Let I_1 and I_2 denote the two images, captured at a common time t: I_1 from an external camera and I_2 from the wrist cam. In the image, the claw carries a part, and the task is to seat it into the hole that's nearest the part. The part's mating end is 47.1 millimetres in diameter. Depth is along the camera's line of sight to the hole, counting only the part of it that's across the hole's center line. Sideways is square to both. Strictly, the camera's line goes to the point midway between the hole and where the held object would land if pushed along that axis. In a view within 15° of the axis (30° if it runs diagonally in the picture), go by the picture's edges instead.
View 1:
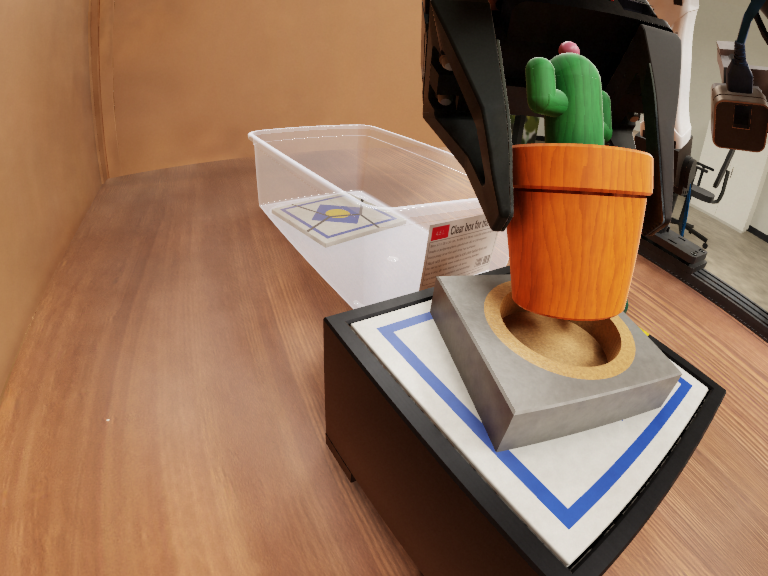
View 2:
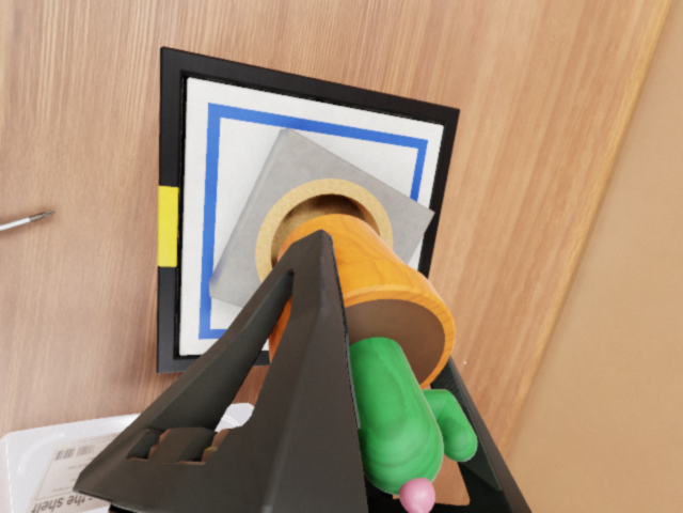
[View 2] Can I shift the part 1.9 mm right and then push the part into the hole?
Not yet. Tilt the part's tail end 6 deg right and 17 deg up in the image, pivoting on its leading end. Then make that move, and guide it straight in.
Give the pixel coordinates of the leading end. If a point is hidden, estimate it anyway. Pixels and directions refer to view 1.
x=568, y=302
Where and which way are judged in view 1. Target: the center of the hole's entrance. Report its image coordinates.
x=562, y=321
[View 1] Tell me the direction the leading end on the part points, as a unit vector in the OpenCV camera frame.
[0.03, 0.97, 0.26]
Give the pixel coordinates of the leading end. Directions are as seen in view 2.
x=330, y=259
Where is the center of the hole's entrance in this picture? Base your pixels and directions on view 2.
x=328, y=252
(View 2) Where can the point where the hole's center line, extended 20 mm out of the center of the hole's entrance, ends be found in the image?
x=344, y=265
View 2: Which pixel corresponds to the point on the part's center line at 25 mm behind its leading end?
x=344, y=297
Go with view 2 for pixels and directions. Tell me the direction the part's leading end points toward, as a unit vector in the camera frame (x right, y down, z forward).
[-0.23, -0.55, 0.80]
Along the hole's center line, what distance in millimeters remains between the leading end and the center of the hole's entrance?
7.7 mm
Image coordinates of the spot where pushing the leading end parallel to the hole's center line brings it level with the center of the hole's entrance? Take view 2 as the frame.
x=324, y=255
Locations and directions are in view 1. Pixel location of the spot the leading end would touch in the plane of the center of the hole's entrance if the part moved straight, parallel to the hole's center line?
x=562, y=318
